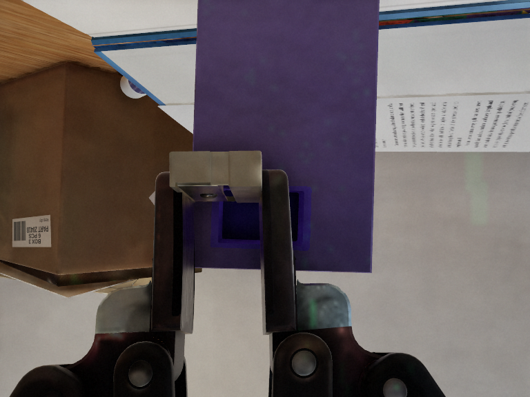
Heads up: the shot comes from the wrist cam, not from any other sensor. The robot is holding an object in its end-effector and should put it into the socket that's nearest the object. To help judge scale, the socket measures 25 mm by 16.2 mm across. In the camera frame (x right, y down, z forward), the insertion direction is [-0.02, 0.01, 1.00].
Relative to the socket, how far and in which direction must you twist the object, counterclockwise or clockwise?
Twist it 2.4° clockwise.
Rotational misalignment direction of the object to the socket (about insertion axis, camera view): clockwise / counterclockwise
counterclockwise
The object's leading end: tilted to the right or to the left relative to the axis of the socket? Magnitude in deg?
right, 1.2 deg
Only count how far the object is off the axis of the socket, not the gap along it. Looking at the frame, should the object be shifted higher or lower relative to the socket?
Lower
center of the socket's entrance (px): (261, 217)
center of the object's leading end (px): (226, 182)
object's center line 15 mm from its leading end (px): (221, 180)
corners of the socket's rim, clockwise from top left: (219, 188), (304, 191), (302, 245), (217, 243)
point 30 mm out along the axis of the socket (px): (262, 220)
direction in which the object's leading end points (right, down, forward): [0.00, 0.01, 1.00]
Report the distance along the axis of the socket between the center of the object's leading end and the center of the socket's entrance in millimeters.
Hard to tell from nearly end-on: about 1 to 16 mm. A side view would help.
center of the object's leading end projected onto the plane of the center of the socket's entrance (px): (228, 184)
